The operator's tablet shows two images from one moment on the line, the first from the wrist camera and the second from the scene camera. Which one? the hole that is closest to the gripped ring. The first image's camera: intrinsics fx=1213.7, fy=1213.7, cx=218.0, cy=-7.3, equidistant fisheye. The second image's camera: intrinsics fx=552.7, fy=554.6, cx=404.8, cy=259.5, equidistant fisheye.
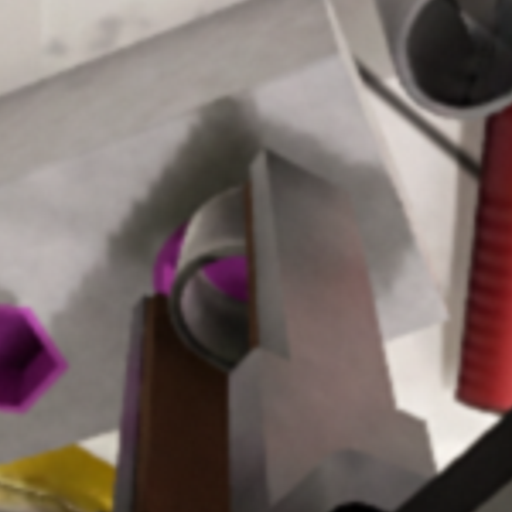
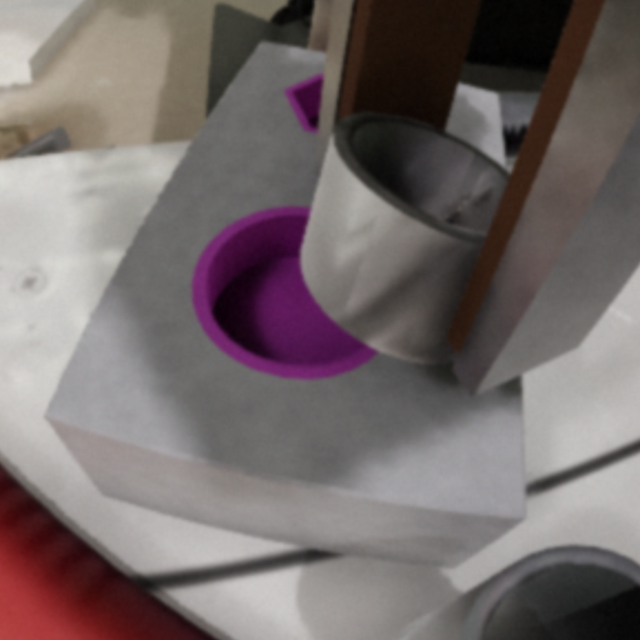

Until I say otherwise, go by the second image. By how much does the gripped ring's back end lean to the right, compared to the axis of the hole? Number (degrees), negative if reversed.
8
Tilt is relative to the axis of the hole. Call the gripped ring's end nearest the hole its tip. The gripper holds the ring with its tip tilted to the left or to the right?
The tip is tilted to the left.
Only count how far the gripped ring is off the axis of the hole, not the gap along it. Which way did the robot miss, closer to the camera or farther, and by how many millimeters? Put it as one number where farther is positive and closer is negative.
-8 mm
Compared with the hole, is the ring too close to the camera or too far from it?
Too close
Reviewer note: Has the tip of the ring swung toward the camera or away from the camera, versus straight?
The tip has swung 10° toward the camera.
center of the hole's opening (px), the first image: (243, 272)
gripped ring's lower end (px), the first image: (262, 249)
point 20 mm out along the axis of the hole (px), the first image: (251, 346)
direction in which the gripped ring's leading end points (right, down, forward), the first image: [0.16, -0.37, 0.91]
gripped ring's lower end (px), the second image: (395, 284)
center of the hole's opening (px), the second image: (300, 282)
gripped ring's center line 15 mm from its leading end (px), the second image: (442, 185)
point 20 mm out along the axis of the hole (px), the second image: (313, 179)
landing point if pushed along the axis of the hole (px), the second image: (377, 340)
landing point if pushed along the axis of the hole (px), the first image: (256, 205)
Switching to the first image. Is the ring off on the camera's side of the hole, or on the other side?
the camera's side
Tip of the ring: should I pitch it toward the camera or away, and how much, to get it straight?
Toward, 5°
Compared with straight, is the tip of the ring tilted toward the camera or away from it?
The tip is tilted 5° away from the camera.
